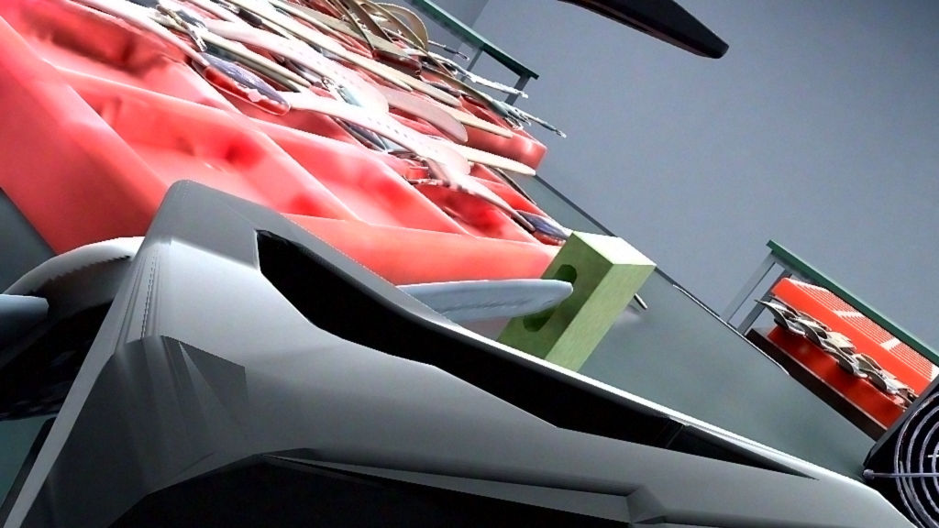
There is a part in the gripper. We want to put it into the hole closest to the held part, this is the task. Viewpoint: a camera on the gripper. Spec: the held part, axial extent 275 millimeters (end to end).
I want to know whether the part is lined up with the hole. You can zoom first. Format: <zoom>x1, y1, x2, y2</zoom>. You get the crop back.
<zoom>410, 200, 630, 420</zoom>
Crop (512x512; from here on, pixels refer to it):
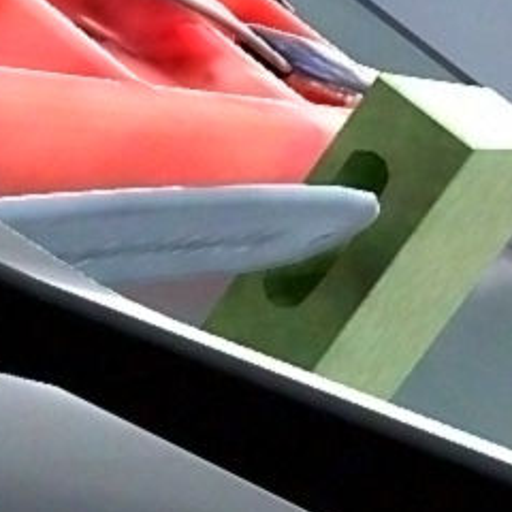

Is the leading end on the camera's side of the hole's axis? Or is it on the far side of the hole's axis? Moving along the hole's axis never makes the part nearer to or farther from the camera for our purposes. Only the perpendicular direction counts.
Camera's side

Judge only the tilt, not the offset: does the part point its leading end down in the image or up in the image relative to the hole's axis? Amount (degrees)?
1 degree down
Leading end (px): (344, 230)
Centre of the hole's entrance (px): (326, 231)
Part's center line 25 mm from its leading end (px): (270, 234)
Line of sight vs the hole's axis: 21 degrees
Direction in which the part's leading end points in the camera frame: [0.45, 0.02, 0.89]
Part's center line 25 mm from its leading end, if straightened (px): (269, 236)
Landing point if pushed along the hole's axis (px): (350, 230)
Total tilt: 1 degree
